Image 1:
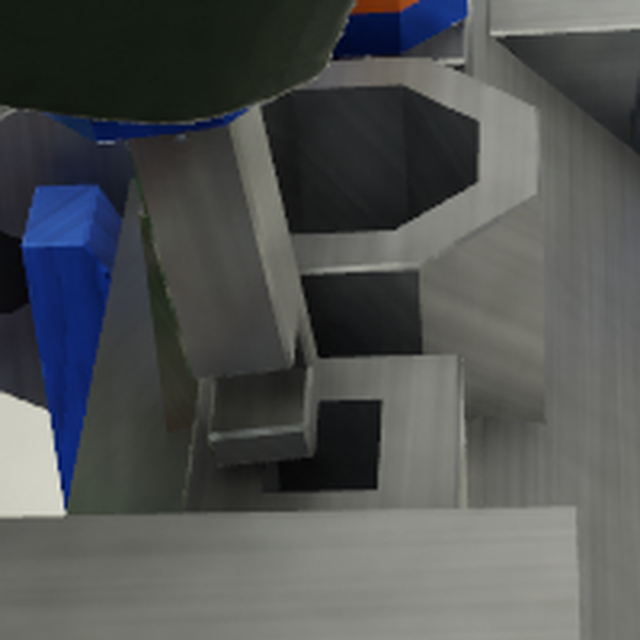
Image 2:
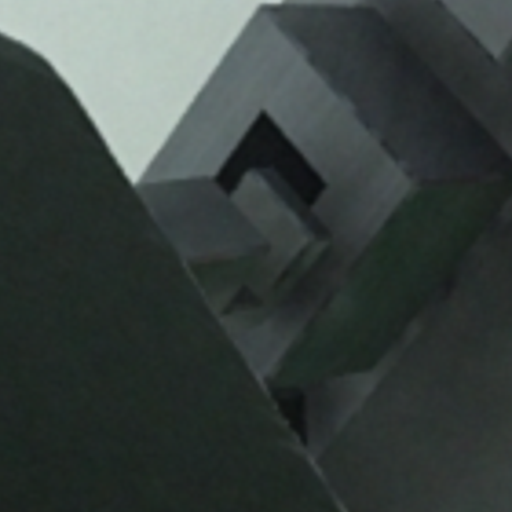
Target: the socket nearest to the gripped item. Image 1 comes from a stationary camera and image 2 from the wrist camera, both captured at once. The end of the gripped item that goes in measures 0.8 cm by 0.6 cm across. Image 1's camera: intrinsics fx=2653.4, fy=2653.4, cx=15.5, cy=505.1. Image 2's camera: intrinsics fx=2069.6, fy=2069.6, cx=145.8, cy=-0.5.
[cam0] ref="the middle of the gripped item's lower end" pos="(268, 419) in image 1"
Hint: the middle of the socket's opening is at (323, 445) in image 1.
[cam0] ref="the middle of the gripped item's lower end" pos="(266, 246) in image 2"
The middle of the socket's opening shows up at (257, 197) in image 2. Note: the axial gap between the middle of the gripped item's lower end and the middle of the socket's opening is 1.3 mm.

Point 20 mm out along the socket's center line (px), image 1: (299, 157)
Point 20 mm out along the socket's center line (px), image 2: (22, 216)
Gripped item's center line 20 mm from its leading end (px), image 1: (199, 147)
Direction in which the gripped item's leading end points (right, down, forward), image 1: [0.25, 0.72, 0.65]
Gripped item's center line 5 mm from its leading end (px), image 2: (220, 255)
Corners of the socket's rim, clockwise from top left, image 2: (263, 106), (329, 184), (252, 287), (190, 208)
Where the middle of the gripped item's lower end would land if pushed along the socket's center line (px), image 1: (270, 437)

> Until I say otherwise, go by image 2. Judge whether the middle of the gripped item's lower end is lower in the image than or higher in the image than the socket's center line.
Lower

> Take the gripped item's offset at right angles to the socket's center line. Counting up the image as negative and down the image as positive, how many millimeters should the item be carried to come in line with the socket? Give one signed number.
-3.0 mm

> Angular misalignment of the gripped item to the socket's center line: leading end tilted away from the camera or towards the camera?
Away

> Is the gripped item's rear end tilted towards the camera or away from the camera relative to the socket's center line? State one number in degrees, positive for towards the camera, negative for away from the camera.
7

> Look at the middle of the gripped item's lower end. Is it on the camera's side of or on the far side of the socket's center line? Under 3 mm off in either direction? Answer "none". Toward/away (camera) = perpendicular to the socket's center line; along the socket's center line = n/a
none
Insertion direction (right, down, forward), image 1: [0.14, 0.77, 0.62]
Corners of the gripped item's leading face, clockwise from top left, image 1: (224, 380), (322, 370), (315, 460), (214, 470)
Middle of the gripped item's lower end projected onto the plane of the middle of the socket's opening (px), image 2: (280, 245)
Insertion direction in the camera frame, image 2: [0.68, 0.02, 0.74]

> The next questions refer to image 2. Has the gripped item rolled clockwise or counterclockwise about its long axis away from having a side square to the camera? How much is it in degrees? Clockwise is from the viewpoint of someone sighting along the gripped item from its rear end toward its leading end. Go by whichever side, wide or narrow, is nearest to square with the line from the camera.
Counterclockwise, 36°
